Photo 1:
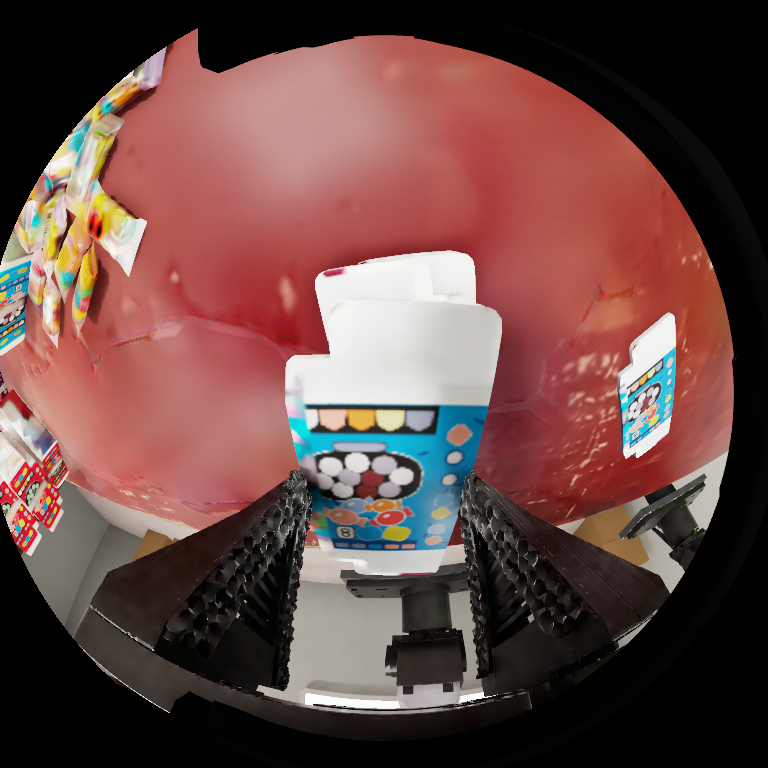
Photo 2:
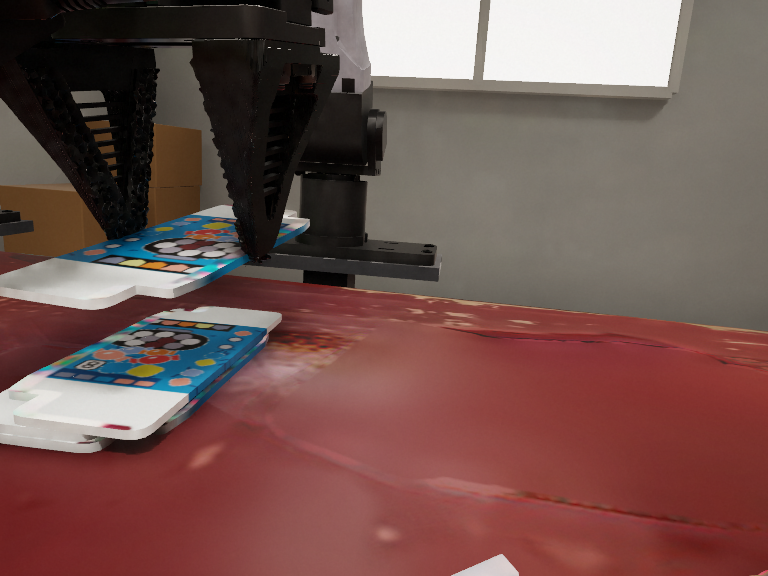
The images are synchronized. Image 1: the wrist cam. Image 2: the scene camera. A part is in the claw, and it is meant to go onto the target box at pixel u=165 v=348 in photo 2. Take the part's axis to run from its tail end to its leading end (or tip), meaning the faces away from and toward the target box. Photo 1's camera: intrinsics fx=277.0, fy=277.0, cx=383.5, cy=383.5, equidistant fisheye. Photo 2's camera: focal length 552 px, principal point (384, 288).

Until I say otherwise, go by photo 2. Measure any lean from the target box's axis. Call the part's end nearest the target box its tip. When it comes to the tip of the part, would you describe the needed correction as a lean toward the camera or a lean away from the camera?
Toward

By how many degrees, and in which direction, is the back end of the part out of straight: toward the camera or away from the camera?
6°, toward the camera

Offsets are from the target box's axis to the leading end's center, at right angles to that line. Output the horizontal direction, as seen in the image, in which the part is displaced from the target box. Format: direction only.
right

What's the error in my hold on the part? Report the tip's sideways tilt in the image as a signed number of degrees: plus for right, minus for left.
4°

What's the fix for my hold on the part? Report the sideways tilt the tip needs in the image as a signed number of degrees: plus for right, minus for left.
-4°

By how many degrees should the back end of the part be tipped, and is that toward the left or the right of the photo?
4°, toward the right.
